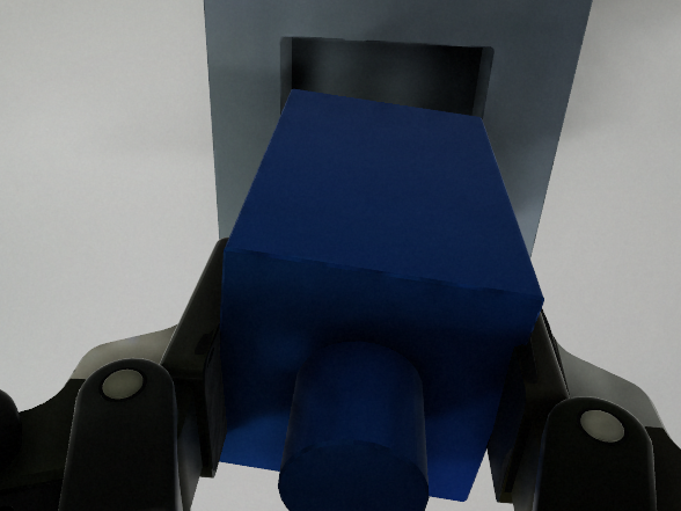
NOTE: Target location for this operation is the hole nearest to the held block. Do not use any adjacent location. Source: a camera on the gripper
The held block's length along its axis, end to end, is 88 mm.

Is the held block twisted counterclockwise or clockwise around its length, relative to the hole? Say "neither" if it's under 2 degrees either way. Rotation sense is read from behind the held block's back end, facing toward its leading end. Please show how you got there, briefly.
Across its leading end, its midline runs from (282, 174) to (459, 201)
Matched to the hole, that would run from (281, 182) to (461, 193)
So it's rolled about 6° clockwise
Final answer: Clockwise

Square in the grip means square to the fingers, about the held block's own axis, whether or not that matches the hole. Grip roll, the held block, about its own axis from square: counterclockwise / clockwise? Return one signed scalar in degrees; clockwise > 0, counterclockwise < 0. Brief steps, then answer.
Across its leading end, its midline runs from (282, 174) to (459, 201)
Square in the fingers, that would run from (281, 182) to (461, 193)
So it's rolled about 6° clockwise
Final answer: 6

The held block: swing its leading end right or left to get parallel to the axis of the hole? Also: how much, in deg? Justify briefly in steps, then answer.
Leading end at (370, 187)
50 mm back along its center line: (363, 311)
If it were straight, that would be at (358, 312)
The difference has a component of 5.1 px right
At about 5.55 px/mm, that's 5.1 / 5.55 = 0.9 mm
Its back end leans asin(0.9 / 50) = 1° that way, so its leading end points left
Final answer: 1 degree right

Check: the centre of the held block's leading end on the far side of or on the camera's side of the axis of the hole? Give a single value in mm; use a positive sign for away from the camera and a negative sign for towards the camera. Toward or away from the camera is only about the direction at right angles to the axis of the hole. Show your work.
Leading end at (370, 187), hole at (377, 141)
Gap along the axis ≈ 14.4 mm
Pushed straight in, it lands at (373, 163)
Its miss has a component of 22.9 px away from the camera
Scale that way ≈ 3.5 px/mm
Offset = 22.9 / 3.5 = 6.5 mm
Final answer: 6.5

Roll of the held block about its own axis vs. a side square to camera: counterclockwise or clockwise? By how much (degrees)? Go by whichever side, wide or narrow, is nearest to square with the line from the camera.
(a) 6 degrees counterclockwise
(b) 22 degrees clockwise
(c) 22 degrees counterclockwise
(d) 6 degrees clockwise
d

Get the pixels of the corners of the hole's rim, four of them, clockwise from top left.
(280, 36), (494, 47), (462, 232), (281, 218)

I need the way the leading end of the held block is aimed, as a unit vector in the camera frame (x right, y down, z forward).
[0.10, -0.51, 0.85]

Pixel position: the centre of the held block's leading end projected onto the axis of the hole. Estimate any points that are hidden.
(375, 164)
